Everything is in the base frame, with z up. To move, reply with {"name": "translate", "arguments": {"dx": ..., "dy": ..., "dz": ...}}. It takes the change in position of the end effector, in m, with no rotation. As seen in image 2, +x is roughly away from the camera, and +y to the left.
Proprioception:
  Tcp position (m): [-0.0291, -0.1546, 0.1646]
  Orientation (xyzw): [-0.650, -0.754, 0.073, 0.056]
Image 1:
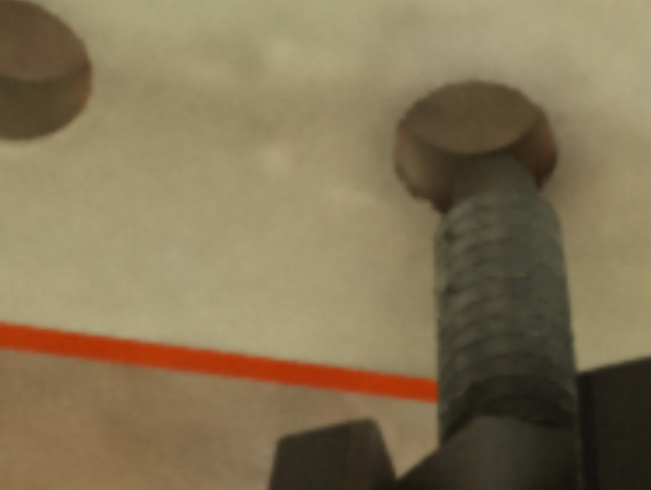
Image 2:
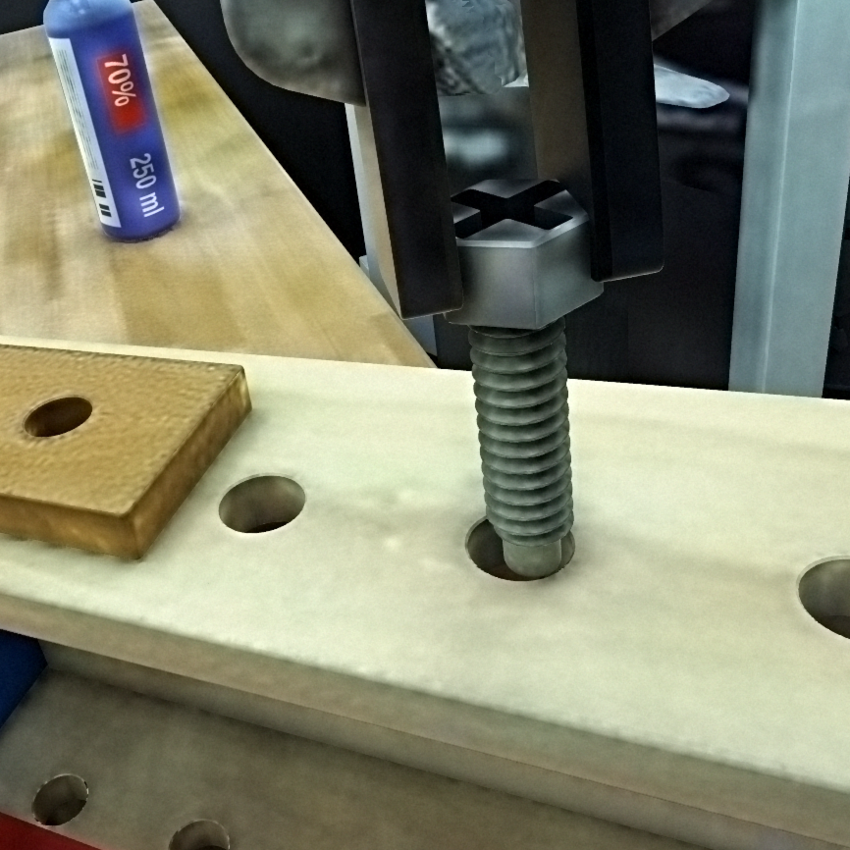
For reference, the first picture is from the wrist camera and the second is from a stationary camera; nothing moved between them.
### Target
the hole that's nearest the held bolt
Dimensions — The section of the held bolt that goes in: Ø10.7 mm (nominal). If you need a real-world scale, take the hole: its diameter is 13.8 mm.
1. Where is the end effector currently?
[-0.0291, -0.1546, 0.1646]

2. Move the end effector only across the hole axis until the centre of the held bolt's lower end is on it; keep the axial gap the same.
{"name": "translate", "arguments": {"dx": 0.0038, "dy": 0.0014, "dz": 0.0000}}
